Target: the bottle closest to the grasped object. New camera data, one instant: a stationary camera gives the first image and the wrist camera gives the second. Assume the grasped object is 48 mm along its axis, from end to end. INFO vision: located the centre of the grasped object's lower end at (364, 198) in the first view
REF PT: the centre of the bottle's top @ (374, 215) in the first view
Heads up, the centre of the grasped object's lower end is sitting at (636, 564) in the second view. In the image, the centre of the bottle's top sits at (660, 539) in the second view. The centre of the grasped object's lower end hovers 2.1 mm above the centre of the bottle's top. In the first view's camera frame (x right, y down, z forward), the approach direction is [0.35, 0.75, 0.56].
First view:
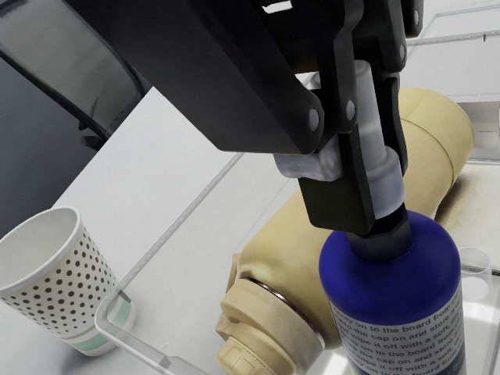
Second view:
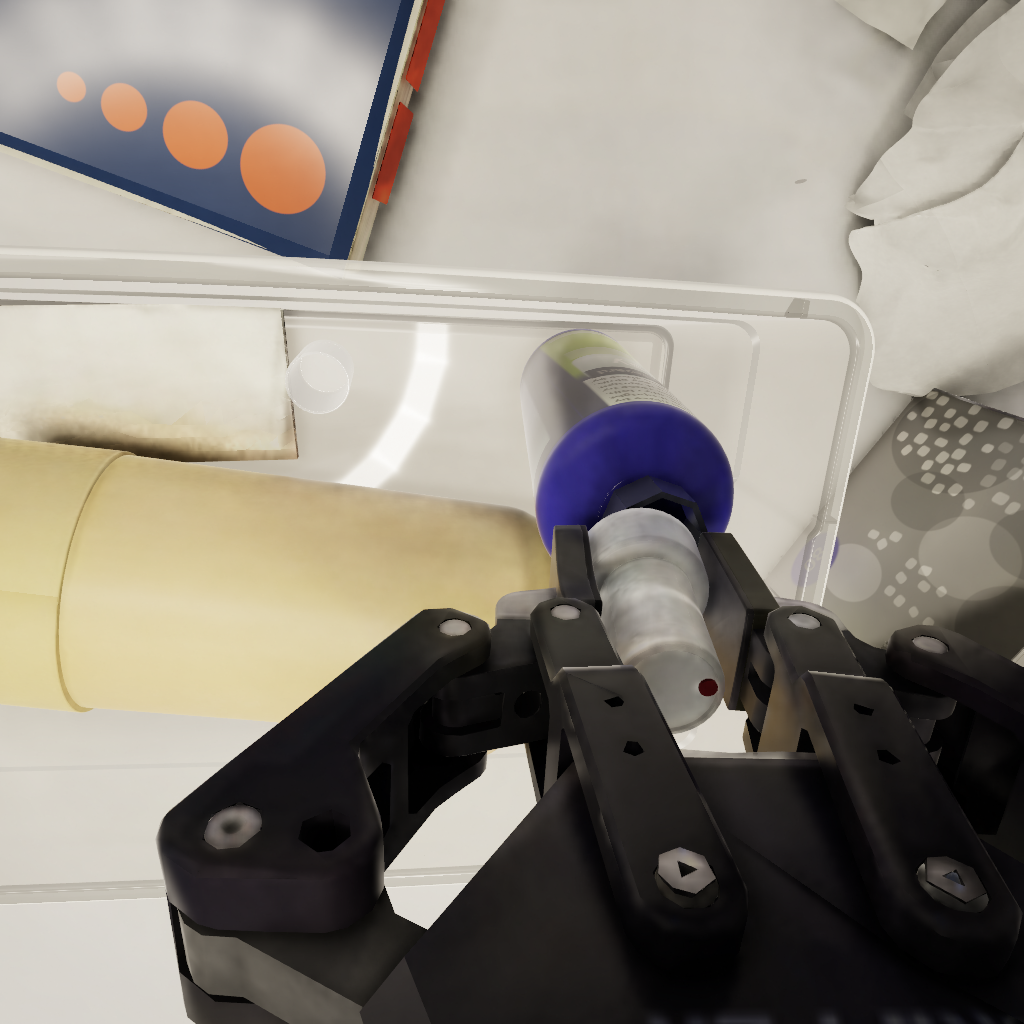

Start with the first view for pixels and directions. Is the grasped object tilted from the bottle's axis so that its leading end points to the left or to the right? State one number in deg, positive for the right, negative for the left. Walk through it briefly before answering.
Leading end at (364, 198)
10 mm back along its center line: (359, 175)
If it were straight, that would be at (359, 177)
The difference has a component of 0.6 px to the right
At about 2.96 px/mm, that's 0.6 / 2.96 = 0.2 mm
Its rear end leans asin(0.2 / 10) = 1° that way, so its leading end points to the left
Answer: -1
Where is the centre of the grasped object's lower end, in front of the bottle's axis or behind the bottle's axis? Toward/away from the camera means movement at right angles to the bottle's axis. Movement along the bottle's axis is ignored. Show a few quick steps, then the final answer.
The first view: leading end at (364, 198), bottle at (374, 215)
The second view: leading end at (636, 564), bottle at (660, 539)
Let g be the gap along the axis, d the offset away from the first view's camera, and s the offset to the right in the first view
s ≈ -1.8 mm
In the first view it looks 6.7 mm out along the axis: 0.73 g + 0.69 d + 0.01 s = 6.7
In the second view it looks -7.7 mm across the axis (right is positive): -0.98 d + 0.18 s = -7.7
Solving: g = 2.1 mm, d = 7.5 mm
Answer: Behind
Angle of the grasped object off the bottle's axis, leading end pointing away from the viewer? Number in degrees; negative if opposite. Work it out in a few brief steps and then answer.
If it were straight, the grasped object would be seen about 49° from end-on
It's seen about 55° from end-on
Its rear end leans 55 - 49 = 6° away from the viewer, so its leading end points toward the viewer
Answer: -6
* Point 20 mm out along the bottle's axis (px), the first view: (363, 171)
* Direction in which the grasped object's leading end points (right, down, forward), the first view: [0.32, 0.82, 0.48]
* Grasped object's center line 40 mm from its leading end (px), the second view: (671, 665)
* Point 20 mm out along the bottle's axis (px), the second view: (689, 577)
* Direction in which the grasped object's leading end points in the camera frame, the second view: [-0.01, -0.39, 0.92]
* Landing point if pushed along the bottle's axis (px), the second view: (633, 560)
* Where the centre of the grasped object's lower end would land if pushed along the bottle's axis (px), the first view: (365, 202)
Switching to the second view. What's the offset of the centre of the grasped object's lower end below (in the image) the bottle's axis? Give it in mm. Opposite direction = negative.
5.0
